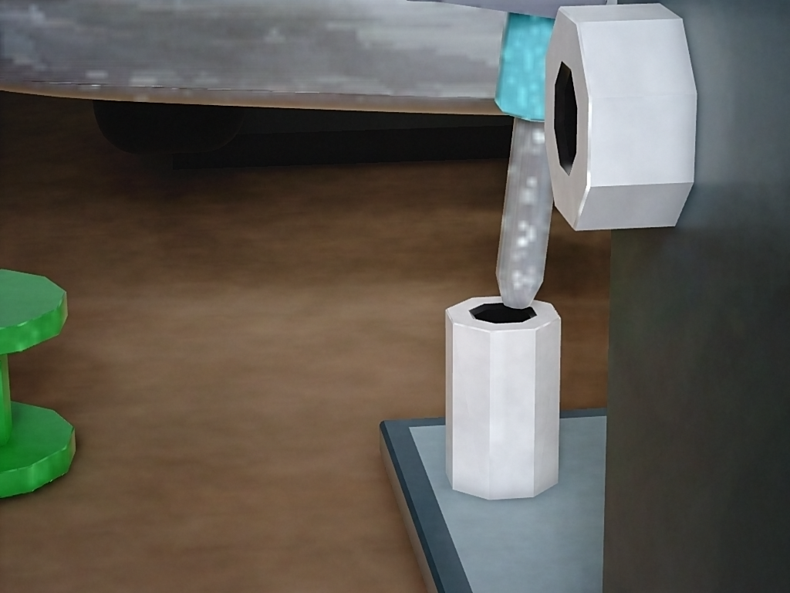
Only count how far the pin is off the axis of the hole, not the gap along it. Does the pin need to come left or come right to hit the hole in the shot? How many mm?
Left, 3 mm
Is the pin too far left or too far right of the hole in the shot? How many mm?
Right, 3 mm
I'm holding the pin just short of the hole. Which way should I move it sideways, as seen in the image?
Left.
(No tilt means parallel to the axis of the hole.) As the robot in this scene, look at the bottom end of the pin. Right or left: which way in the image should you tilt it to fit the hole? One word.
right
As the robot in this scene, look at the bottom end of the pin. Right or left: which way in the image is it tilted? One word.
left
